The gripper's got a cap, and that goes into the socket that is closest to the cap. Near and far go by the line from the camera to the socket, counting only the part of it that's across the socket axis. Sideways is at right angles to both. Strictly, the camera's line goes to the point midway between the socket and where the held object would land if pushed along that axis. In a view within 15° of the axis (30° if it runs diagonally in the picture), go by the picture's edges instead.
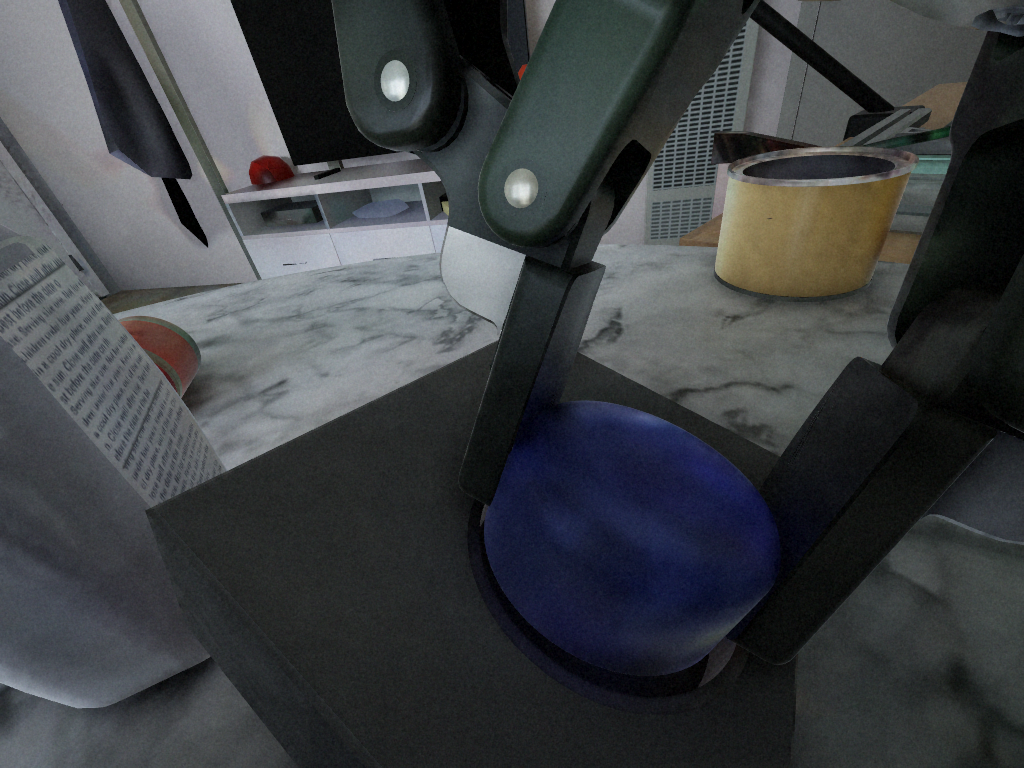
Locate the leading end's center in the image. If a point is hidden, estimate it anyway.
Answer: (602, 547)

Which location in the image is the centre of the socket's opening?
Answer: (609, 545)

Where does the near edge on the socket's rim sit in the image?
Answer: (545, 656)

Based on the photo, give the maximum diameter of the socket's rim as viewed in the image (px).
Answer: 292

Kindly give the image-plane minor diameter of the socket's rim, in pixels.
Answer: 204

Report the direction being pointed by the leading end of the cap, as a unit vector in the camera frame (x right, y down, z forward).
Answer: [-0.25, 0.85, 0.47]

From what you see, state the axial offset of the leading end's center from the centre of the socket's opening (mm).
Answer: 3

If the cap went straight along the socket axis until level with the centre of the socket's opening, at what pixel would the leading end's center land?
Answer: (596, 558)

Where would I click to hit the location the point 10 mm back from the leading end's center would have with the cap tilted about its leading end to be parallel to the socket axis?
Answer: (626, 505)

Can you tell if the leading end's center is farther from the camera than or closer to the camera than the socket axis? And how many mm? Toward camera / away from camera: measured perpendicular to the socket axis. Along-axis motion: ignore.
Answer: 4 mm closer

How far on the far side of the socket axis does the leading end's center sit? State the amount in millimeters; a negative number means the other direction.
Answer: -4

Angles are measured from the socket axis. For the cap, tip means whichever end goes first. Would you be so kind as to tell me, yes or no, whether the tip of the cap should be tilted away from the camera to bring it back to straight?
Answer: Yes

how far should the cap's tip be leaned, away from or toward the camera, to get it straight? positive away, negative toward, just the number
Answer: +4.9°
